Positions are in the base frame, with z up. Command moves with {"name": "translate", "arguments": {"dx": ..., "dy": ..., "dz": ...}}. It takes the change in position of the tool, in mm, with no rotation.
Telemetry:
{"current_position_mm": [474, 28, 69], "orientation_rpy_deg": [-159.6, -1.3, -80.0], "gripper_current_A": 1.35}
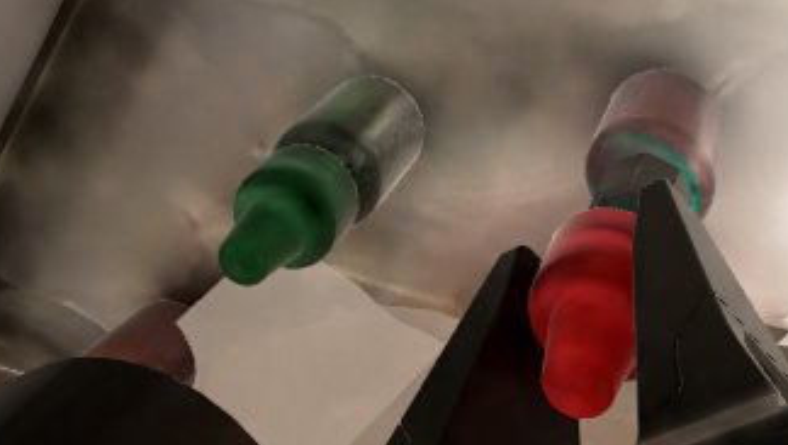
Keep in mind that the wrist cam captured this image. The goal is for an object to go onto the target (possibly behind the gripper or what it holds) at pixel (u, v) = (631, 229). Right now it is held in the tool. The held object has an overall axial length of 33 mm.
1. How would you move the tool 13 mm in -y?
{"name": "translate", "arguments": {"dx": 0, "dy": -13, "dz": 0}}
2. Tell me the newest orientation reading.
[-159.6, -1.3, -80.0]
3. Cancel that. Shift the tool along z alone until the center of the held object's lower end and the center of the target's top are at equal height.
{"name": "translate", "arguments": {"dx": 0, "dy": 0, "dz": -17}}
